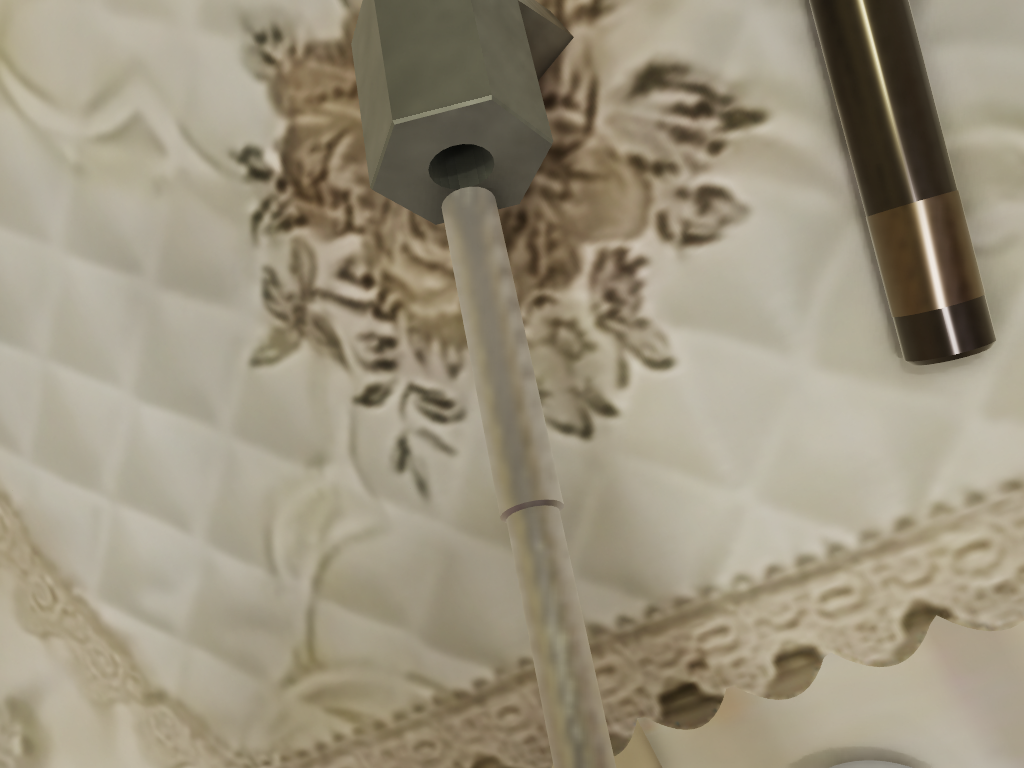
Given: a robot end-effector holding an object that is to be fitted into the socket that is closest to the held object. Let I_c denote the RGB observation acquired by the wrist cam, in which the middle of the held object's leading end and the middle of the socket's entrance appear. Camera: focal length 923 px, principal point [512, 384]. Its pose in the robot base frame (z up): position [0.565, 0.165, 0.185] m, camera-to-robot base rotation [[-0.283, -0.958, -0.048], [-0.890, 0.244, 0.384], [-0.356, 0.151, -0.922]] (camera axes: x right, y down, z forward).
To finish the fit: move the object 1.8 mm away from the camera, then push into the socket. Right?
Not yet. That move goes the wrong way. Move the object 1.8 mm towards the camera. Then push it straight in.

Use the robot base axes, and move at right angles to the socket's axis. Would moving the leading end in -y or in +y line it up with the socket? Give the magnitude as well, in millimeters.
0.7 mm -y

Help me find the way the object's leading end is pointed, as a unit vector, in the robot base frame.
[0.87, 0.12, -0.48]

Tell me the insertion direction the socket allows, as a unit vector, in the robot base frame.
[0.87, 0.11, -0.48]

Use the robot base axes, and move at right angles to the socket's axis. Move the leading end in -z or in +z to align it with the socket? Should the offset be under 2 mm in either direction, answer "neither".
neither
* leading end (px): [468, 204]
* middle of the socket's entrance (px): [461, 167]
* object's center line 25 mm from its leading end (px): [497, 346]
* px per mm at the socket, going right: 6.6
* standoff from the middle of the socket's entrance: 5.8 mm
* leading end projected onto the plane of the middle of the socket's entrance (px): [463, 175]
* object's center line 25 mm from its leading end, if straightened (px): [495, 347]
